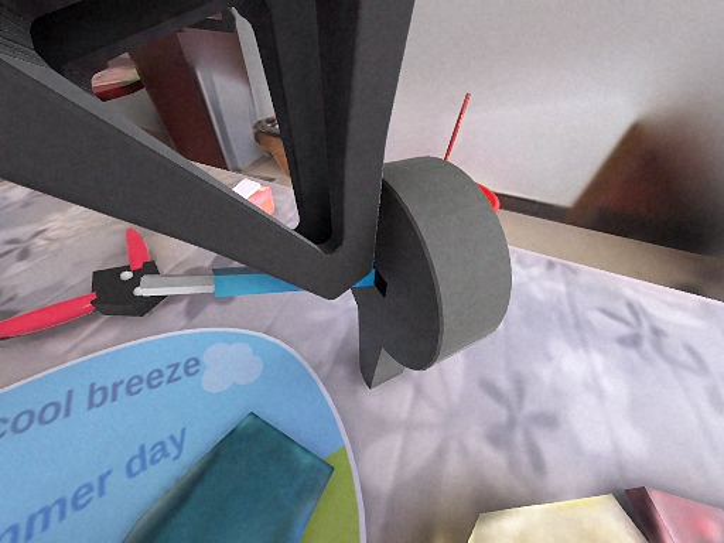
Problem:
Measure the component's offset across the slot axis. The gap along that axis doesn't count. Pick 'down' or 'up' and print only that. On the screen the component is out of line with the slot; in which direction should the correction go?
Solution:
down
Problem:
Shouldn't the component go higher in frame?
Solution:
No
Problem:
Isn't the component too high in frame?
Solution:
Yes
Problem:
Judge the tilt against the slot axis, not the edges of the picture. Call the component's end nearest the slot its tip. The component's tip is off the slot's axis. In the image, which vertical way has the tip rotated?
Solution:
Down
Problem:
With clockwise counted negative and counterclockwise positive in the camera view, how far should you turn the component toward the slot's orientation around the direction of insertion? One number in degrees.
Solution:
-26.5°
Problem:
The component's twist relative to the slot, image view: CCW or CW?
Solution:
CCW
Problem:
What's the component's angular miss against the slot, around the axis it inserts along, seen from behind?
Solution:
26.5 degrees counterclockwise
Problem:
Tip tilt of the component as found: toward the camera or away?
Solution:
As found, the tip is tilted 11.9° away from the camera.
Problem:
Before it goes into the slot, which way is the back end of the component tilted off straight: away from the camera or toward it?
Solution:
The back end is tilted 11.9° toward the camera.
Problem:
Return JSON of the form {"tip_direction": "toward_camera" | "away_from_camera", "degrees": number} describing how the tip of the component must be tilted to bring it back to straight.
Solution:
{"tip_direction": "toward_camera", "degrees": 11.9}
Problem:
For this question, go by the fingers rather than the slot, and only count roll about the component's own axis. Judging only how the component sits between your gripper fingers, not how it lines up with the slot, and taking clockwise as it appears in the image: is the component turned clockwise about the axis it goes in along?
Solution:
No
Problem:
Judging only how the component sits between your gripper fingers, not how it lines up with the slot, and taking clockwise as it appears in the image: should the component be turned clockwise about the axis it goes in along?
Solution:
Yes
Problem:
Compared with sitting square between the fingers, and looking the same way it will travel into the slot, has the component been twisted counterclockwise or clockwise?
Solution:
counterclockwise
